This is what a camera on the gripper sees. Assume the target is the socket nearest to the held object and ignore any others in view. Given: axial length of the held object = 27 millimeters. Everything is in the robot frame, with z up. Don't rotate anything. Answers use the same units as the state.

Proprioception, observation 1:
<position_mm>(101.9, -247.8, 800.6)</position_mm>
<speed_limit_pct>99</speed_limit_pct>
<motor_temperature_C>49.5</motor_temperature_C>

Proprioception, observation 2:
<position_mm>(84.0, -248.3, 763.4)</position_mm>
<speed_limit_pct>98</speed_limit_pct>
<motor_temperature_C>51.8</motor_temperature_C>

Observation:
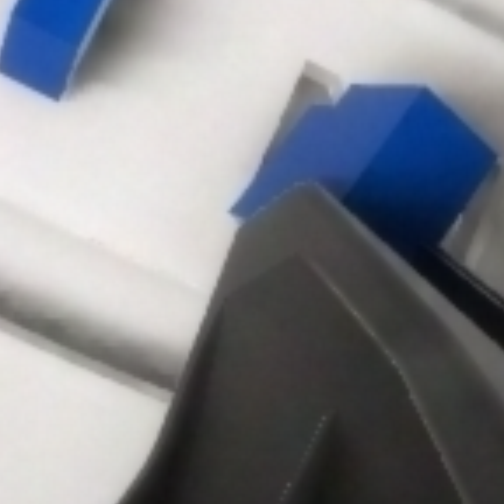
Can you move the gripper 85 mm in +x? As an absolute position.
(169.0, -248.3, 763.4)

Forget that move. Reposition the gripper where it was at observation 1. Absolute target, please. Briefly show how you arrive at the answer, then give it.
Now at (84.0, -248.3, 763.4)
Move by (17.9, 0.5, 37.2)
x: 84.0 + 17.9 = 101.9
y: -248.3 + 0.5 = -247.8
z: 763.4 + 37.2 = 800.6
So: (101.9, -247.8, 800.6)

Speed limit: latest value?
98%
